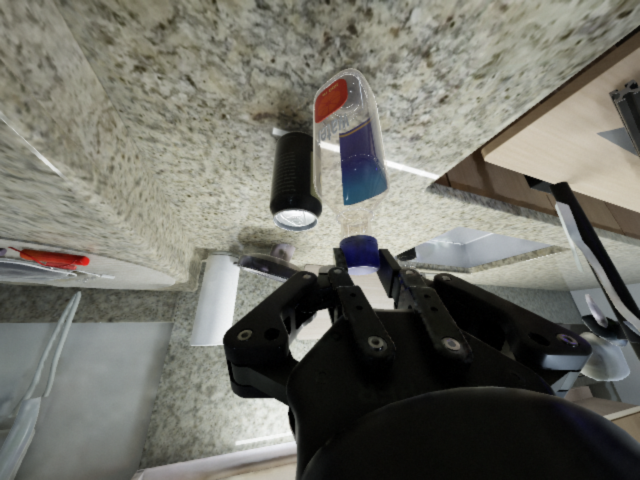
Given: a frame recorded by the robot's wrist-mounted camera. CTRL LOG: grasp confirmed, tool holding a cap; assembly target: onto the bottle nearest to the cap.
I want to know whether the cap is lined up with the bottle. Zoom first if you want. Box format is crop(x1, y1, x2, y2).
crop(310, 200, 410, 300)
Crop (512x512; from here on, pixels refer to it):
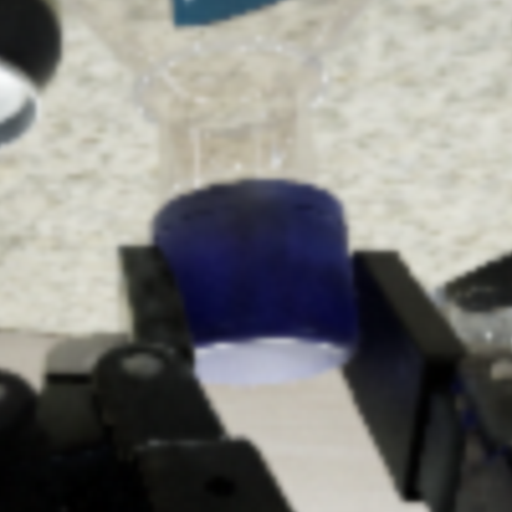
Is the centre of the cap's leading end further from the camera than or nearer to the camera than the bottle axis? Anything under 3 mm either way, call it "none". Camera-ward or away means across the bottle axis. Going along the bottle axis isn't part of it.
none
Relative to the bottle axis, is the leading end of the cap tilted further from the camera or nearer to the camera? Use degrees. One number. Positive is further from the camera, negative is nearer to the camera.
2
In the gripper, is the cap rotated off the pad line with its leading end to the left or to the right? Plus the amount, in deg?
Left, 1 degree
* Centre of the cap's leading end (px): (245, 220)
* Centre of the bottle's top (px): (239, 197)
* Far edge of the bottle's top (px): (242, 226)
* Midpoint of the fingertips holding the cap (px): (247, 302)
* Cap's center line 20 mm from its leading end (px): (257, 341)
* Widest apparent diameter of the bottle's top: 159 px
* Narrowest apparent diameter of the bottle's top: 61 px
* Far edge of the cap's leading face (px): (248, 255)
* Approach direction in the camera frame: [-0.01, -0.92, 0.39]
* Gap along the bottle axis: 0.43 cm
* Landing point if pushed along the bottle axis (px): (243, 195)
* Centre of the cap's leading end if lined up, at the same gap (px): (241, 222)
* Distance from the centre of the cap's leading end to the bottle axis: 0.09 cm
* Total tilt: 2 degrees
